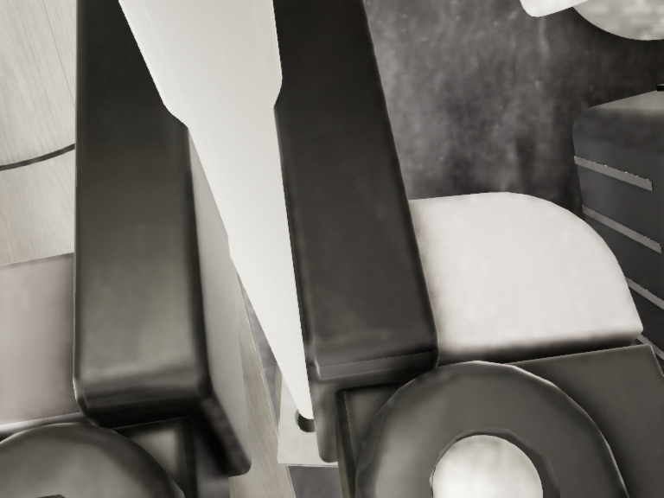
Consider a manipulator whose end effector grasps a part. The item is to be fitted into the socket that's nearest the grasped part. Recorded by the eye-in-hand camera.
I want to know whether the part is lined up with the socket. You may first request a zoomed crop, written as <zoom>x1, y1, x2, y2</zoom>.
<zoom>250, 370, 350, 470</zoom>
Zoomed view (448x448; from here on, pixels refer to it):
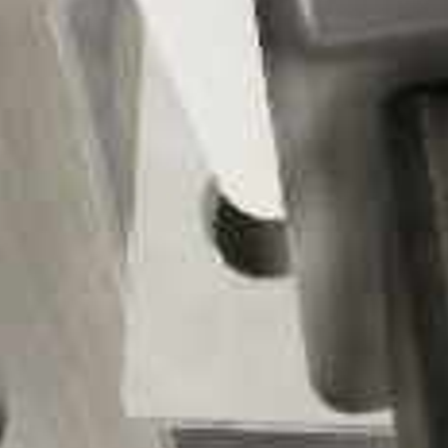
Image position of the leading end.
(271, 158)
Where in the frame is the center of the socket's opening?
(267, 210)
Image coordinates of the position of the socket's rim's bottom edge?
(267, 279)
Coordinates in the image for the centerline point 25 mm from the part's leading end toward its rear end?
(258, 111)
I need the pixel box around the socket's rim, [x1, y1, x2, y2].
[201, 142, 334, 279]
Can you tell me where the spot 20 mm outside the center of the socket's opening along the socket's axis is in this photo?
(252, 185)
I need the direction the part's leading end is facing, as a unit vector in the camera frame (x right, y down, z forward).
[0.00, 0.31, 0.95]
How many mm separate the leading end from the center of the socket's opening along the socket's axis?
Unclear from nearly end-on: probably 10 to 35 mm. A look from the side would help.
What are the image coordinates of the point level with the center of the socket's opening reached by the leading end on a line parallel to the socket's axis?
(282, 181)
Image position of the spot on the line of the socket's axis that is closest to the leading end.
(255, 190)
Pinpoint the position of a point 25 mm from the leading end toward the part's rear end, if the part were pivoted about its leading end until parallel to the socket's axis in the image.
(250, 117)
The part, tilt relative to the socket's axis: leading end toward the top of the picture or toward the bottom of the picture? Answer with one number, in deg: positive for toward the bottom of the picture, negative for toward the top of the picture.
1
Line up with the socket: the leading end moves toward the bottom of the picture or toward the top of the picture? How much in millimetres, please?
2.1 mm down
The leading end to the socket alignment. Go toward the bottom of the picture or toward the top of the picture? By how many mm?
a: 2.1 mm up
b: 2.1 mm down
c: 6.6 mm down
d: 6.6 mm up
b
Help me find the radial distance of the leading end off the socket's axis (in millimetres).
2.3
